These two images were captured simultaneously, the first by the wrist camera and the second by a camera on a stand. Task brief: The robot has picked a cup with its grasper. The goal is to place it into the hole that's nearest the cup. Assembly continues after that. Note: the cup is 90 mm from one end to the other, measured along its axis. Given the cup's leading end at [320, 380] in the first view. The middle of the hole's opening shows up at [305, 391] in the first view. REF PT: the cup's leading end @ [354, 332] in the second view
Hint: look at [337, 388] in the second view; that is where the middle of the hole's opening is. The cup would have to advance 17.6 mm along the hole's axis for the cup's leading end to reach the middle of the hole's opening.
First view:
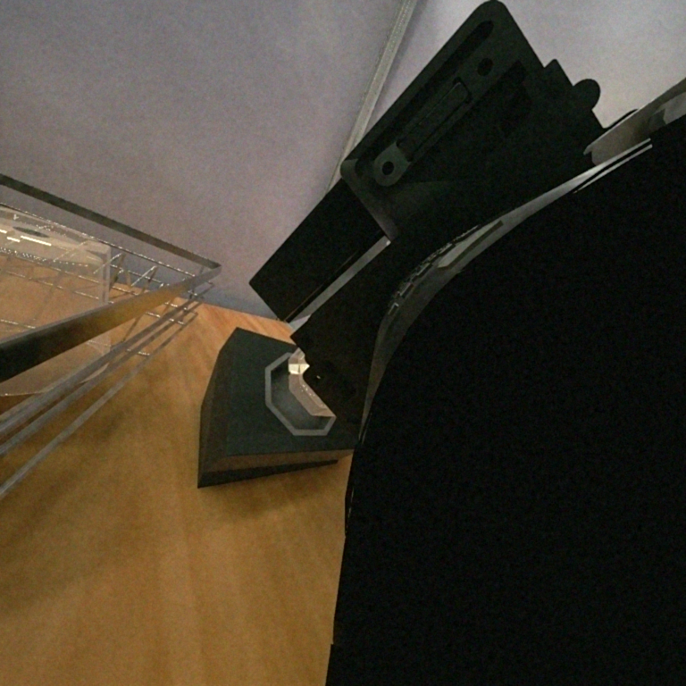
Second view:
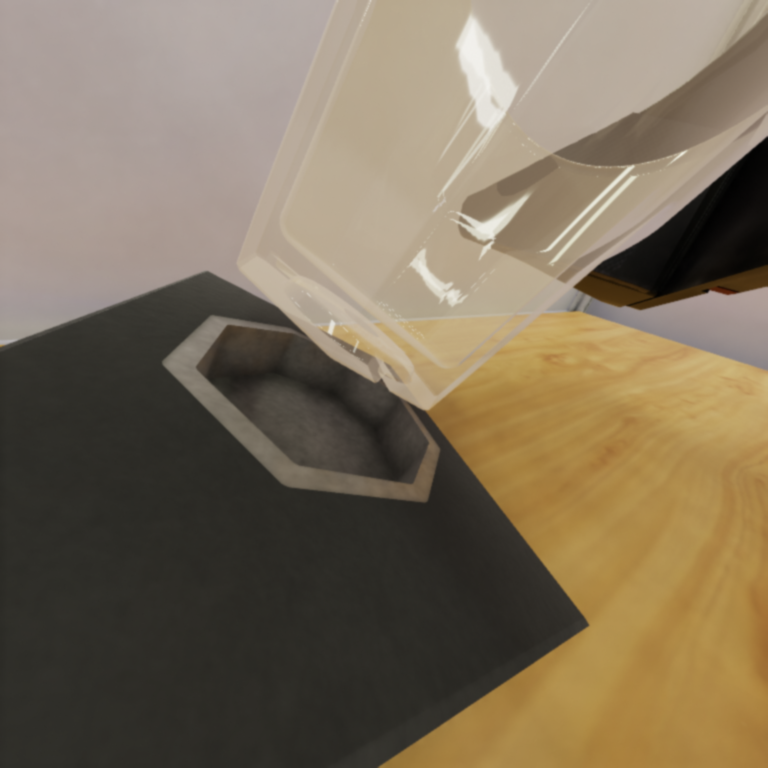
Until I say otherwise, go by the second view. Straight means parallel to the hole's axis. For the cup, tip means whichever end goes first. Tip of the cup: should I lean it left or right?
Right.
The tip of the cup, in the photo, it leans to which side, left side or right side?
left
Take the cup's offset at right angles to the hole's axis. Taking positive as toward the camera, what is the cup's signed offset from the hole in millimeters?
-2 mm
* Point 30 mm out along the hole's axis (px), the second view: [389, 305]
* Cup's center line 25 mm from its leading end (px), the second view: [408, 260]
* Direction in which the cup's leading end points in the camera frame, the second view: [-0.63, 0.73, 0.26]
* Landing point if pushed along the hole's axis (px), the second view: [326, 379]
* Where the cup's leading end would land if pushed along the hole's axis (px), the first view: [308, 388]
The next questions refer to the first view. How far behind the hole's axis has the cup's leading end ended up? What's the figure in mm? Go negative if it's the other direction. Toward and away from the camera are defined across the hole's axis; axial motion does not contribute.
5
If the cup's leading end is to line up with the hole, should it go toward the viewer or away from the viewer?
Toward
